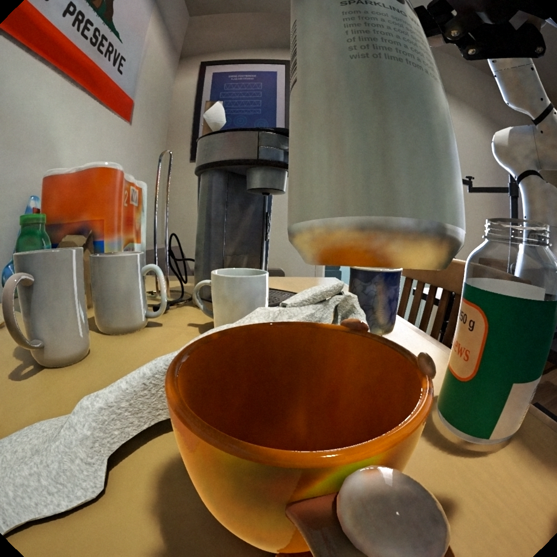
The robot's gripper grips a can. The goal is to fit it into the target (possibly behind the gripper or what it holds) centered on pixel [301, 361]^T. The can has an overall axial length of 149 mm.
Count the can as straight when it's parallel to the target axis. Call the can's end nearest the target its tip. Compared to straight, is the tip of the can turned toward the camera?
Yes
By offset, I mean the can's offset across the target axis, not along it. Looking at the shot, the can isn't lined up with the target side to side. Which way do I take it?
Left
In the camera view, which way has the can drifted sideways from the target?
To the right
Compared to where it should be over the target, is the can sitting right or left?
right
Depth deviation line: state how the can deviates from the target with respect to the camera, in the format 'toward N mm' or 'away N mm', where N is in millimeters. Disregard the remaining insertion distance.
away 9.2 mm
